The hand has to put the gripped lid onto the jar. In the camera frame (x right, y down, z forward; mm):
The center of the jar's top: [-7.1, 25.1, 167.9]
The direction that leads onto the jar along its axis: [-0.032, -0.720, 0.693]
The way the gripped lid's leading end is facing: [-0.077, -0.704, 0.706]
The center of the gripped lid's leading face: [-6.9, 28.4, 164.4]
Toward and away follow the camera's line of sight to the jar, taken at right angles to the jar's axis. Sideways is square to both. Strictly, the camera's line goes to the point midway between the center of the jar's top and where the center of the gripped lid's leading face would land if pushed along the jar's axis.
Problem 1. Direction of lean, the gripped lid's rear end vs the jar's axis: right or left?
right
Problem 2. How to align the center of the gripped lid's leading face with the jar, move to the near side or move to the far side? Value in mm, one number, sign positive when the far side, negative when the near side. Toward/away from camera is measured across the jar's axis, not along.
0.2
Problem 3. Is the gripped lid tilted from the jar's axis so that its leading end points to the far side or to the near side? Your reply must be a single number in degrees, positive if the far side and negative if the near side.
1
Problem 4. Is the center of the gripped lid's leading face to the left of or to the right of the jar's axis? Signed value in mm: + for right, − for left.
0.1
